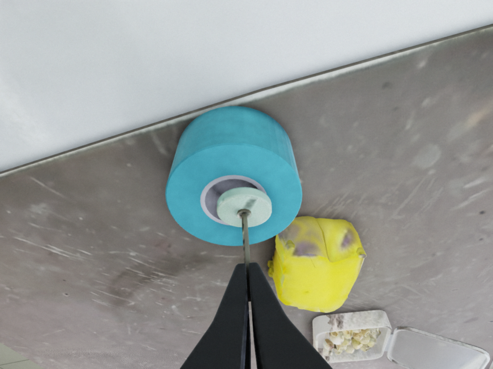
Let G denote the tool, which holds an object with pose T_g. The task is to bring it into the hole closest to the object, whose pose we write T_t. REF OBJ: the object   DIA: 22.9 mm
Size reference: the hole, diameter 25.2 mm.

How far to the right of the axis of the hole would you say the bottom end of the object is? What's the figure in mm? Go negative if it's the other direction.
+4

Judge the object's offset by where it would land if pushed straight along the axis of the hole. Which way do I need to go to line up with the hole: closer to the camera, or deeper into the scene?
Deeper into the scene.

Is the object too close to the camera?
Yes.

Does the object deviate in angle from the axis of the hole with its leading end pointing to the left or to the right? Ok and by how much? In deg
1° right

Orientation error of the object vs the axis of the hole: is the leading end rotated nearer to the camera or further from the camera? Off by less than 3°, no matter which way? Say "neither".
Nearer
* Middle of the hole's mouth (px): (234, 202)
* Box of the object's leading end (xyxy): [217, 186, 271, 219]
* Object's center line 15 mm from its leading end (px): (244, 234)
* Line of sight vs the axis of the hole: 42°
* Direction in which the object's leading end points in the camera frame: [0.00, -0.76, 0.65]
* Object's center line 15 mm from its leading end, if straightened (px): (244, 229)
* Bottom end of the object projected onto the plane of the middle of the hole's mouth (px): (244, 199)
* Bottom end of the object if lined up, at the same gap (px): (234, 206)
